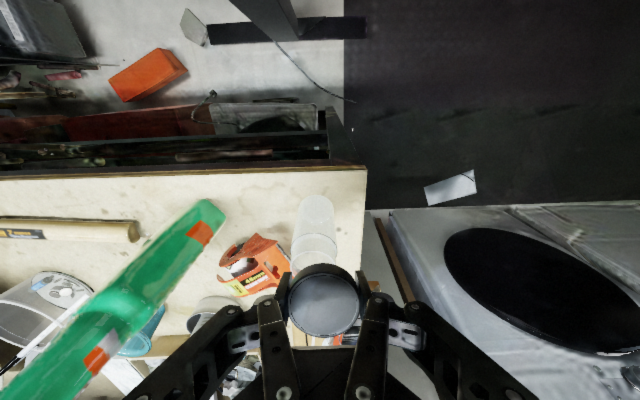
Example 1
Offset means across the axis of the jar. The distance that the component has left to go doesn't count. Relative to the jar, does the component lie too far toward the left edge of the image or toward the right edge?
It lies too far toward the right edge.
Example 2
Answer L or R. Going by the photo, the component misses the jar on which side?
R
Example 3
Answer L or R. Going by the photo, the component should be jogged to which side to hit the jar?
L
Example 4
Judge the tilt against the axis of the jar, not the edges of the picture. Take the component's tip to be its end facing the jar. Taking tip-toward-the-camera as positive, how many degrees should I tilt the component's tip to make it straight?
17.5 degrees
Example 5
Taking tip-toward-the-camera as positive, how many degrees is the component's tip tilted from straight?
-17.5 degrees
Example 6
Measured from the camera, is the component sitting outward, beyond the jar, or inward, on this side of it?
Inward
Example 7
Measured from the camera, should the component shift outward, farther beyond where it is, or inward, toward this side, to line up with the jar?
Outward
